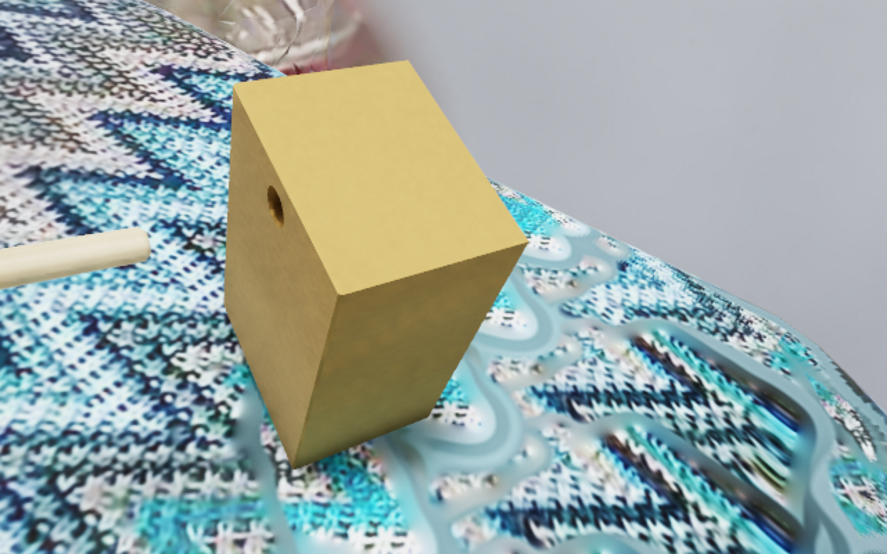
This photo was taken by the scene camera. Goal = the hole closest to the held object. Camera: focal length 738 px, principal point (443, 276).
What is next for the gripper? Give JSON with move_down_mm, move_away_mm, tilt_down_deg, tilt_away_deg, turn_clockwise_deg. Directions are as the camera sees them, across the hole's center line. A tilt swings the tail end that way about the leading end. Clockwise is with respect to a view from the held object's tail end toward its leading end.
{"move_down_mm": -1.3, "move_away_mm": 4.3, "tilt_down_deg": 2, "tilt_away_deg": 2, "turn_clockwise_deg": 0}
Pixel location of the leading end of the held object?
(147, 242)
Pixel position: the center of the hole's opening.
(275, 207)
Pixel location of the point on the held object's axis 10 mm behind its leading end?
(84, 254)
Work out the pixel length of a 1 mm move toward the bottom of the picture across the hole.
5.3
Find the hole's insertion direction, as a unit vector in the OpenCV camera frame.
[0.85, -0.25, 0.46]
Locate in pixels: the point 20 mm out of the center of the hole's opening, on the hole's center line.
(168, 230)
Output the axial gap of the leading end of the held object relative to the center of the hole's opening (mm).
24
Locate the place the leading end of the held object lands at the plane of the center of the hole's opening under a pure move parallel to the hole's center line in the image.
(283, 212)
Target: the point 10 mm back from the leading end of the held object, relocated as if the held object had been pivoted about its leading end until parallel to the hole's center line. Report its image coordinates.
(84, 256)
